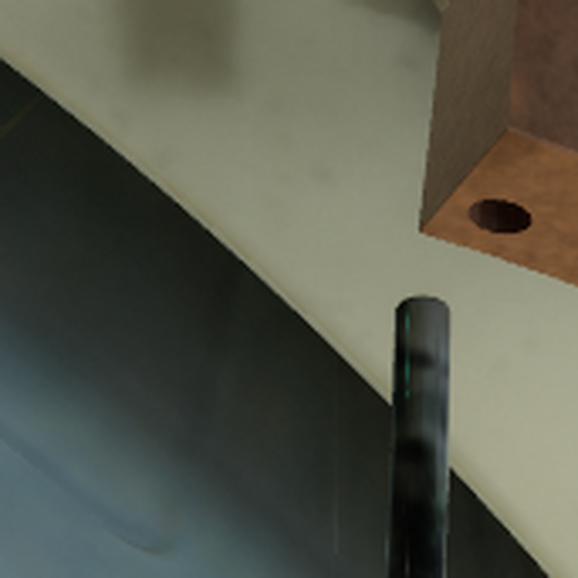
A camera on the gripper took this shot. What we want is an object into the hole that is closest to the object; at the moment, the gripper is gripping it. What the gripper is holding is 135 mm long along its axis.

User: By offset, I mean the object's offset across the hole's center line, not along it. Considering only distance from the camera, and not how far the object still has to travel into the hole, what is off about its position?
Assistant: It is too close to the camera
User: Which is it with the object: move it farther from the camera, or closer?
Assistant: Move it farther from the camera, 16.0 mm.
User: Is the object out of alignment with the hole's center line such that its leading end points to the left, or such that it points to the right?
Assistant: left
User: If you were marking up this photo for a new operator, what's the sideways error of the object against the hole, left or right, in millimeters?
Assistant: Left, 10.6 mm
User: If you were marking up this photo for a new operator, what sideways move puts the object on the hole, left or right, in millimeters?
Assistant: Right, 10.6 mm
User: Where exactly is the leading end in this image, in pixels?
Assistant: [423, 304]
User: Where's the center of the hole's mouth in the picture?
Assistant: [499, 216]
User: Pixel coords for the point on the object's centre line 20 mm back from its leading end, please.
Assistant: [421, 421]
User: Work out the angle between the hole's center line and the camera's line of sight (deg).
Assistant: 57
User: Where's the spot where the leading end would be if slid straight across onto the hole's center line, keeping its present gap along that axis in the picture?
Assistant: [485, 359]
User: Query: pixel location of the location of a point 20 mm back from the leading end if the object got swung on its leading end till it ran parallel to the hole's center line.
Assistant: [408, 419]
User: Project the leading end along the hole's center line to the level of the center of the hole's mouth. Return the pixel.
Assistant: [440, 156]
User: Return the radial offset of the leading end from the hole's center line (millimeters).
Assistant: 19.1
